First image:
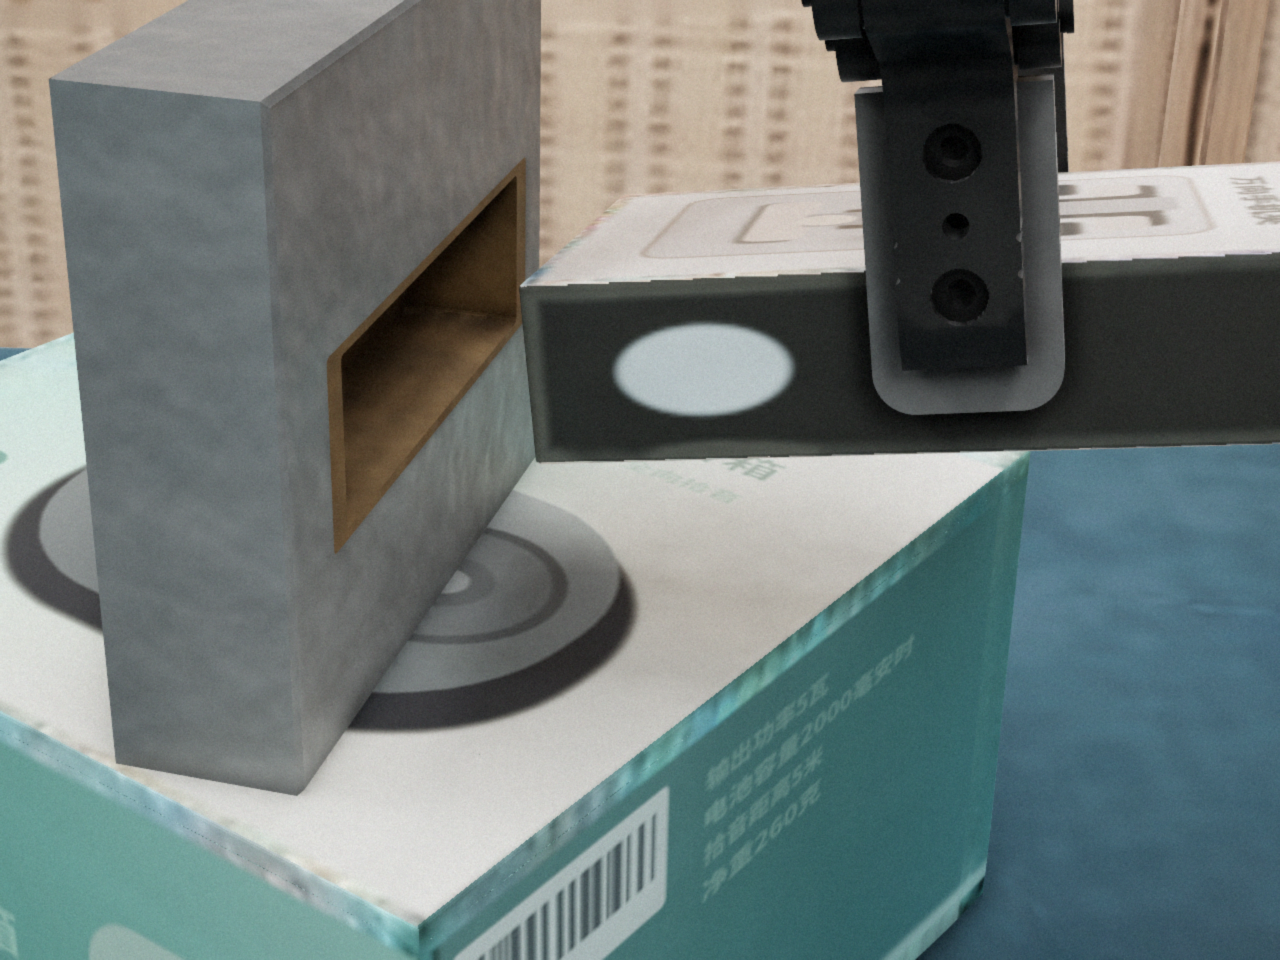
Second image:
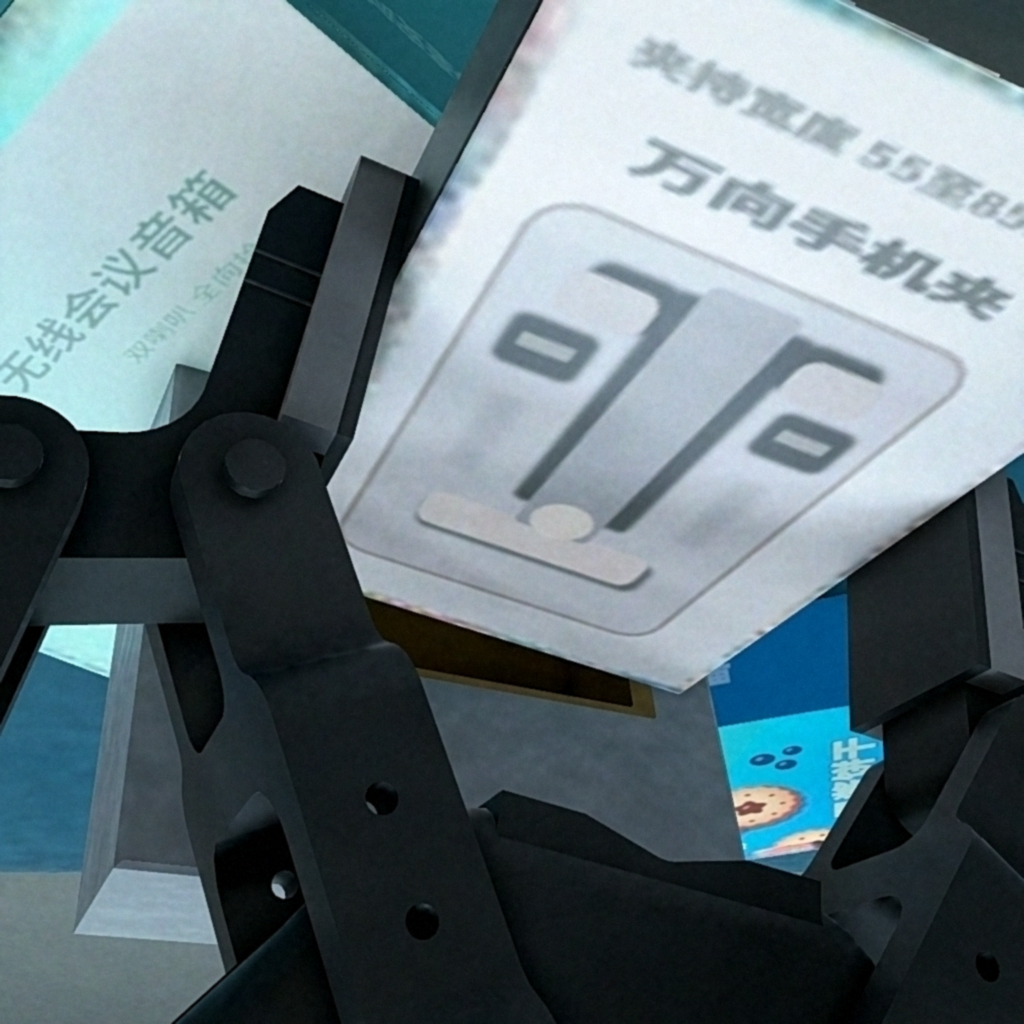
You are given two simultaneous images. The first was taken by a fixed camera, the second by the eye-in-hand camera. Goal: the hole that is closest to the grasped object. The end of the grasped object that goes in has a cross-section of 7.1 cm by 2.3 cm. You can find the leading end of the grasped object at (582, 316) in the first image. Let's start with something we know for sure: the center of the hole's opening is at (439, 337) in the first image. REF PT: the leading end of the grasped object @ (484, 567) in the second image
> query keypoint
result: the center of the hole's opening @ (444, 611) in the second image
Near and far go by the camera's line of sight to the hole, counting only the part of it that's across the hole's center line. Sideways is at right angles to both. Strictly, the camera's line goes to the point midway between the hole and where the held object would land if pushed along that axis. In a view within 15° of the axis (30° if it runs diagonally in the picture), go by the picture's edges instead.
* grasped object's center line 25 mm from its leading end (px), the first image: (761, 308)
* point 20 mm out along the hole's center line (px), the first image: (576, 354)
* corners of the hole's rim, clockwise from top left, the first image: (516, 174), (516, 321), (347, 529), (340, 356)
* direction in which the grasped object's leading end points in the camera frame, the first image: [-0.98, 0.03, 0.19]
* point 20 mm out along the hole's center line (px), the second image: (496, 546)
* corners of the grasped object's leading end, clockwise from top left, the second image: (283, 435), (687, 572), (680, 696), (244, 561)
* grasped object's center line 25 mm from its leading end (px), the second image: (547, 488)
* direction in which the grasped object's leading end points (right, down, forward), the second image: [-0.37, 0.48, 0.80]
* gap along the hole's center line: 20.1 mm
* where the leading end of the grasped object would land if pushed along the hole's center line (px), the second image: (431, 632)
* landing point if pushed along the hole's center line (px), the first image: (445, 299)
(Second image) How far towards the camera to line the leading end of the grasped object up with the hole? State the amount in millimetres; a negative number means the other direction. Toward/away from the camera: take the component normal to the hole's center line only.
-5.4
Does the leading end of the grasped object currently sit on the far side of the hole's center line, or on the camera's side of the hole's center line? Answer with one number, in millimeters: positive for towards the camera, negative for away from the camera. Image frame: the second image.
+5.4
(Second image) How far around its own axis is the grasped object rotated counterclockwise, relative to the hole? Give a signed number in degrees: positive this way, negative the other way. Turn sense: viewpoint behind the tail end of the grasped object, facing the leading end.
-10
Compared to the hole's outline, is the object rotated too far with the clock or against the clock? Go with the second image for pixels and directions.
with
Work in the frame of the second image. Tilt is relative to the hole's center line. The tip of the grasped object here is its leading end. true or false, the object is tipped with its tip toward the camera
false
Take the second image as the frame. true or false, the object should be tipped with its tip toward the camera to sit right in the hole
true
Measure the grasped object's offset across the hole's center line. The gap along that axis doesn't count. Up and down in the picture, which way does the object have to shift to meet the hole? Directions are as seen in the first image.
Down
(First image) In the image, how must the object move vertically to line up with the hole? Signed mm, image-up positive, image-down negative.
-5.4 mm
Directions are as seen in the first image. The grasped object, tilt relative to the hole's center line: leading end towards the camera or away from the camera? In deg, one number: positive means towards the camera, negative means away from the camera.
+2
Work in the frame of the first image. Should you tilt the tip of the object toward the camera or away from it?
away
